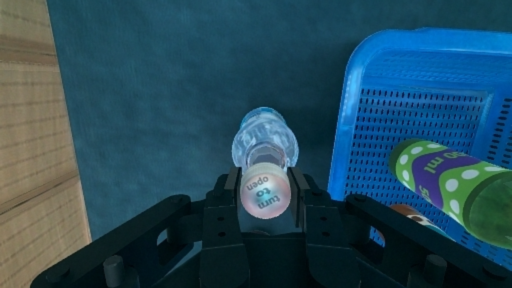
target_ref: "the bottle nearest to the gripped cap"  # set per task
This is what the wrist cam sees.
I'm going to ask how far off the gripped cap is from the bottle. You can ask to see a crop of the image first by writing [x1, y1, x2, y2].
[220, 110, 320, 210]
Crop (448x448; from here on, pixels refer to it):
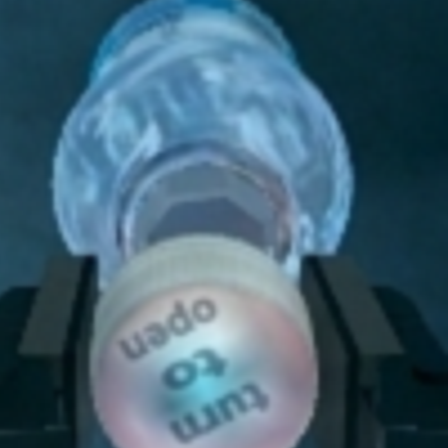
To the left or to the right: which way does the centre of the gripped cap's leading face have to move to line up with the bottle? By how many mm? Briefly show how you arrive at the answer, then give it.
Leading end at [200, 336], bottle at [207, 261]
Gap along the axis ≈ 25.2 mm
Pushed straight on, it lands at [197, 273]
Its miss has a component of 10.9 px to the left
Scale that way ≈ 6.09 px/mm
Offset = 10.9 / 6.09 = 1.8 mm
=> 1.8 mm right
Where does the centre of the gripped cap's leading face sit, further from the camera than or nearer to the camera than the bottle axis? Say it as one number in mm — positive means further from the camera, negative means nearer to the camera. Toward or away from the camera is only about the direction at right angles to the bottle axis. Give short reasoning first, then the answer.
Leading end at [200, 336], bottle at [207, 261]
Gap along the axis ≈ 25.2 mm
Pushed straight on, it lands at [197, 273]
Its miss has a component of 11.9 px further from the camera
Scale that way ≈ 5.74 px/mm
Offset = 11.9 / 5.74 = 2.1 mm
=> +2.1
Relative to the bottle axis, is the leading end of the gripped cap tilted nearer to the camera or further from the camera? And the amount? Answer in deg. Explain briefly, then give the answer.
If it were straight, the gripped cap would be seen about 24° from end-on
It's seen about 23° from end-on
Its tail end leans 24 - 23 = 1° nearer to the camera, so its leading end points further from the camera
=> 1 degree further
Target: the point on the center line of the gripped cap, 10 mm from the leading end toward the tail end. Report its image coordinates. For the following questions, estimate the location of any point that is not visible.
[203, 366]
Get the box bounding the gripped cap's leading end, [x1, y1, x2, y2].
[91, 232, 309, 435]
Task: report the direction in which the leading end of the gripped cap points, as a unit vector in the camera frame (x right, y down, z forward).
[0.00, -0.23, 0.97]
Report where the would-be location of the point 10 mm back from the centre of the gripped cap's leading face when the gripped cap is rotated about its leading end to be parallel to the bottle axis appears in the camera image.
[201, 367]
